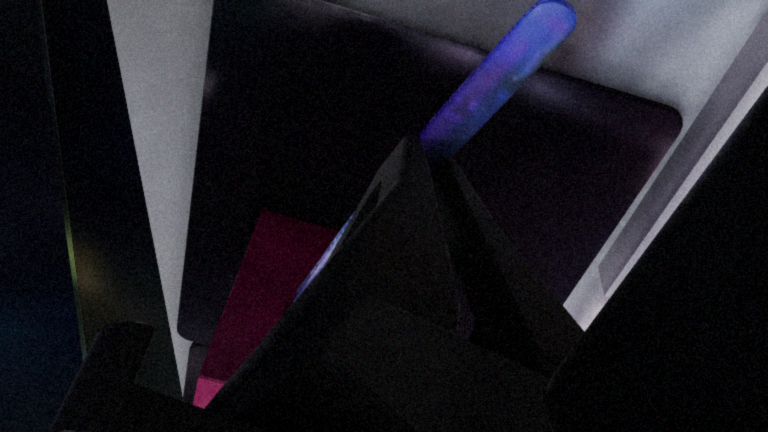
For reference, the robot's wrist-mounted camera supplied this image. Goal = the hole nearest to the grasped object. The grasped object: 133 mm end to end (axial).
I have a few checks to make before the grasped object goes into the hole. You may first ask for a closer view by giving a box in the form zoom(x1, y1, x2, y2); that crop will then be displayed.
zoom(260, 210, 380, 330)
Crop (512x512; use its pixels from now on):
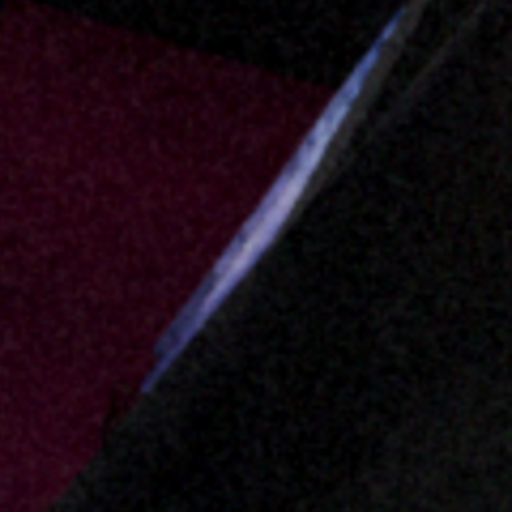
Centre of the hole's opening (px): (142, 421)
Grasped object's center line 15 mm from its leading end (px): (231, 283)
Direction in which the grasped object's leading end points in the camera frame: [-0.49, 0.51, 0.71]
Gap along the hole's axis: 2.4 mm
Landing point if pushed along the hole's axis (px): (145, 388)
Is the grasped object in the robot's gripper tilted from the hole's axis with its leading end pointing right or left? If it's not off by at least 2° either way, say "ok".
Left
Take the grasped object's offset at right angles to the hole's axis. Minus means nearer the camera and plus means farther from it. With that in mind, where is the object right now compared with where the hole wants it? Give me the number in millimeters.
+3.3 mm
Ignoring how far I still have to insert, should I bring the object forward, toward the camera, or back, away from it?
I should bring it forward.
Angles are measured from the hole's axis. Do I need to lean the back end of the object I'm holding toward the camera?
No.
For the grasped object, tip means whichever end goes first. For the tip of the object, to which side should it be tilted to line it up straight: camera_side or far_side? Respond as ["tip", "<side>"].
["tip", "camera_side"]
